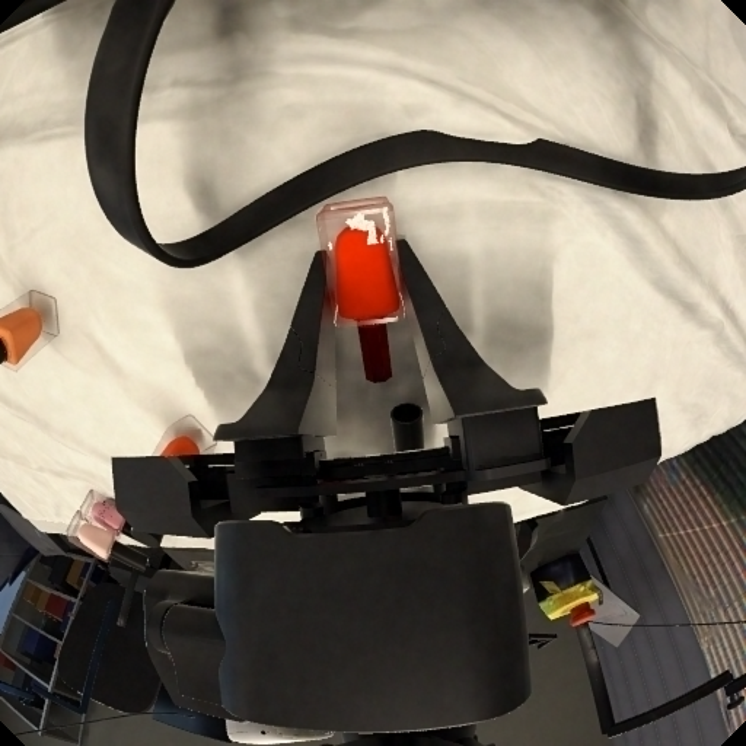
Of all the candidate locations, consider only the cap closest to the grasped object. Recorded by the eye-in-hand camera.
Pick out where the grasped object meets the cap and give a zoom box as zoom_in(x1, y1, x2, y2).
zoom_in(250, 270, 490, 510)
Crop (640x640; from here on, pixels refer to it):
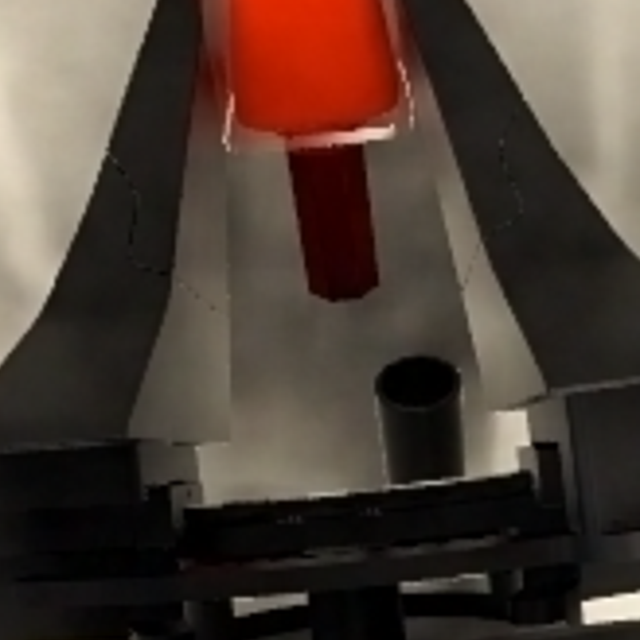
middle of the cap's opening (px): [417, 381]
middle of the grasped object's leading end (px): [343, 280]
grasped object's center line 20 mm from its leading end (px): [329, 178]
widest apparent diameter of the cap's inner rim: 74 px
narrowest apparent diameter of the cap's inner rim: 48 px
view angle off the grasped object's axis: 56 degrees
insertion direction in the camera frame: [0.13, 0.83, 0.55]
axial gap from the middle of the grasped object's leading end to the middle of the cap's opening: 27 mm
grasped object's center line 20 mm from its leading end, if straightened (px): [328, 177]
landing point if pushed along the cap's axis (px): [361, 398]
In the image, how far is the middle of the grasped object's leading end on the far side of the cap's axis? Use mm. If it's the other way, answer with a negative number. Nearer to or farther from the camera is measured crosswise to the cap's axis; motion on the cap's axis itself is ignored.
-3
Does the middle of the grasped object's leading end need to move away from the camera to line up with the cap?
yes
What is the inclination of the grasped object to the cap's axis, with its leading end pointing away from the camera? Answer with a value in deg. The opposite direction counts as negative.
1
